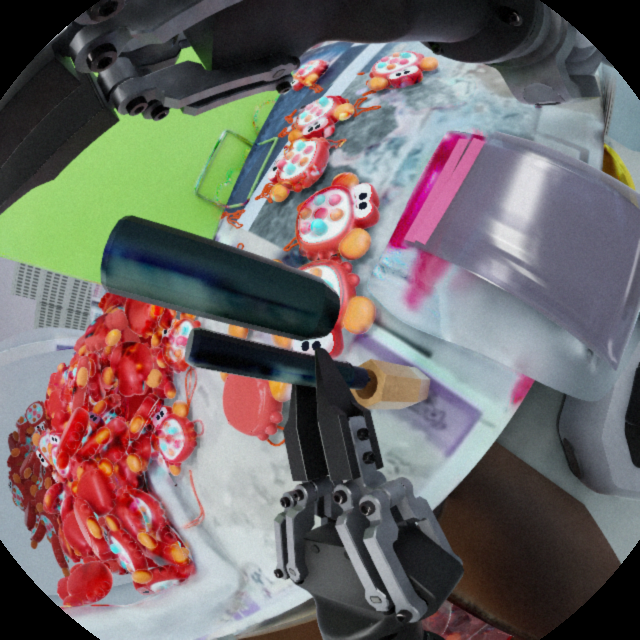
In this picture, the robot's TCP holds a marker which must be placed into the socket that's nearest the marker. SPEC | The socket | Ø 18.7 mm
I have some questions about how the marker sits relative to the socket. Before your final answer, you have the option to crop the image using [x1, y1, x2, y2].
[280, 290, 440, 450]
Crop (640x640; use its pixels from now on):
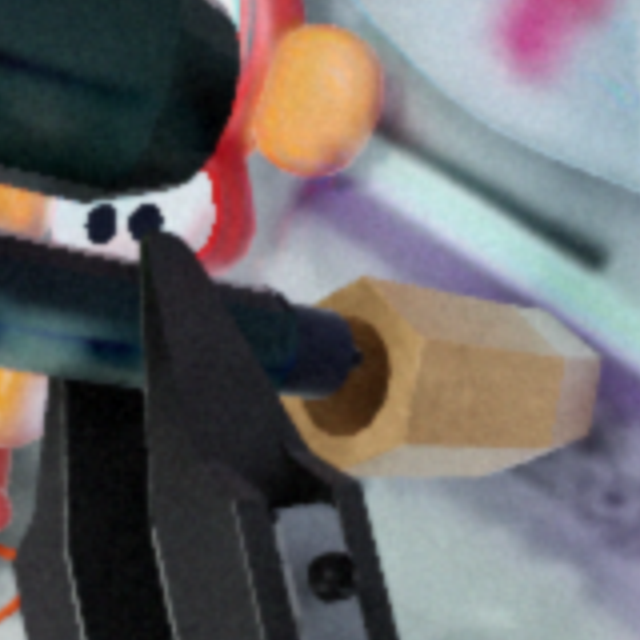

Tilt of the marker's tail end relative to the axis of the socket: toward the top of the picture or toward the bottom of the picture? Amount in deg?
up, 1°

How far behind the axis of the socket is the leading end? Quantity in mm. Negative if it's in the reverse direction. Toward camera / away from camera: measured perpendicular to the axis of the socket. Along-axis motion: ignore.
-4.6
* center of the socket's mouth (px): (343, 376)
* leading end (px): (359, 359)
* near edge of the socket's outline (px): (390, 382)
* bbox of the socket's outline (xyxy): [299, 315, 390, 437]
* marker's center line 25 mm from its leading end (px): (235, 340)
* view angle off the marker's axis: 41°
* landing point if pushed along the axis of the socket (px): (368, 360)
